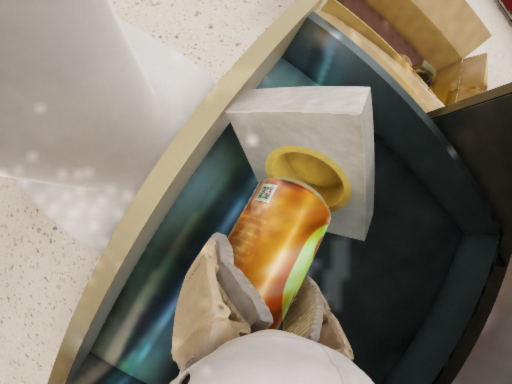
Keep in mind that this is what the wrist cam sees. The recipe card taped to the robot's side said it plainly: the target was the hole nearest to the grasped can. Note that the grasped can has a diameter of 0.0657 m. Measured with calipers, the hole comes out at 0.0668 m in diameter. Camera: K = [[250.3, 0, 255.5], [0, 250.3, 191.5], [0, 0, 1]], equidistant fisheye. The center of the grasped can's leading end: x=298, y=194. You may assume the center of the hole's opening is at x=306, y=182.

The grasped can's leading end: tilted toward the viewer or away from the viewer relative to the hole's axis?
toward
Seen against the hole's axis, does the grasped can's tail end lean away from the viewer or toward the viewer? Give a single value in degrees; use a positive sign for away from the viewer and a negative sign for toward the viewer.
+11
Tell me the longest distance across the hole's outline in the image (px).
78
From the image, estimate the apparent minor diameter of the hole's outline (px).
47
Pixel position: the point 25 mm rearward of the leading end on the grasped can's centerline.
x=285, y=220
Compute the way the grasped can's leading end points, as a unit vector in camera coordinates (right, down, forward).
[0.47, -0.82, 0.32]
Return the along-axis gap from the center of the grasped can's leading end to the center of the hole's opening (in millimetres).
14.5
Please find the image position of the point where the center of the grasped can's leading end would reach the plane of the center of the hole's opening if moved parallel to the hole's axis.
x=304, y=181
